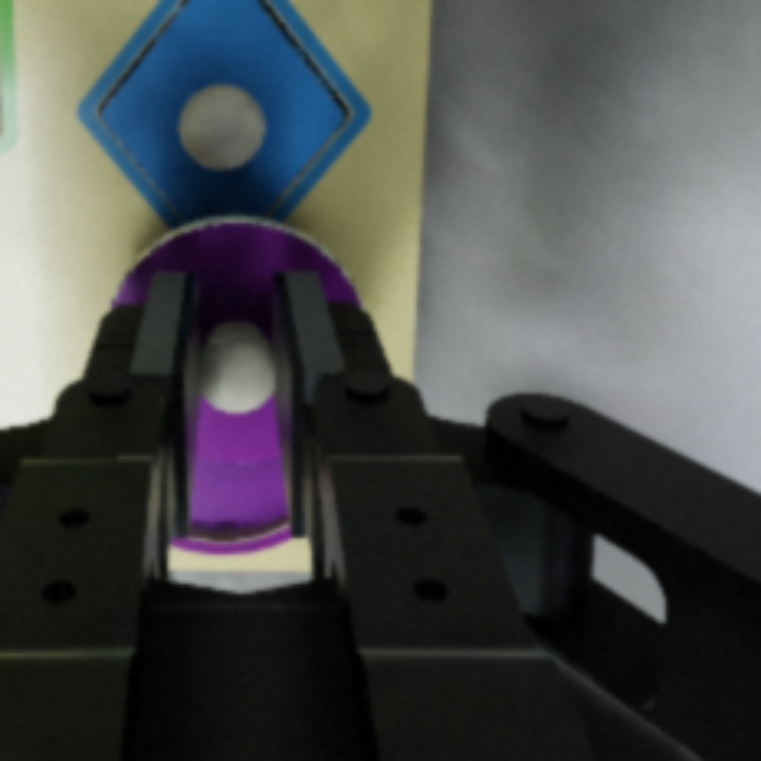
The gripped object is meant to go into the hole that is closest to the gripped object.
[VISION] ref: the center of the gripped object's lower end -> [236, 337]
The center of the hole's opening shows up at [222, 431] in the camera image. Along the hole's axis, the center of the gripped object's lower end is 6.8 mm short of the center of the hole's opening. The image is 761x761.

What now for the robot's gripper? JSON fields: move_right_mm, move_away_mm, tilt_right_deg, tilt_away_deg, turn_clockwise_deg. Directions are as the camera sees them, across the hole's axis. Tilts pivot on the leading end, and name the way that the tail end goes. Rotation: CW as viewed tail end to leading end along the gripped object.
{"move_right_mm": -2.5, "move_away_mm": 21.0, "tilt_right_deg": 1, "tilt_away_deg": -1, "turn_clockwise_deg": 0}

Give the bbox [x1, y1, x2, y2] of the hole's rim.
[101, 319, 345, 541]

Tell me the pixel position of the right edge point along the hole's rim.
[346, 432]

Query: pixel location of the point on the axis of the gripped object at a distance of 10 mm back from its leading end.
[236, 366]

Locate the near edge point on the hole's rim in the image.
[221, 315]

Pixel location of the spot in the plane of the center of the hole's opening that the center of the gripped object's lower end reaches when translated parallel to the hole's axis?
[236, 320]

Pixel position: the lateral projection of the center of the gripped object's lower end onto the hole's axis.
[221, 452]

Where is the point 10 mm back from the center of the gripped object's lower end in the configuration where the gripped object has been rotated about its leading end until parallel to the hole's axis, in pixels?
[236, 365]

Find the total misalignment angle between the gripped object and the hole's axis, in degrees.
1.4 degrees
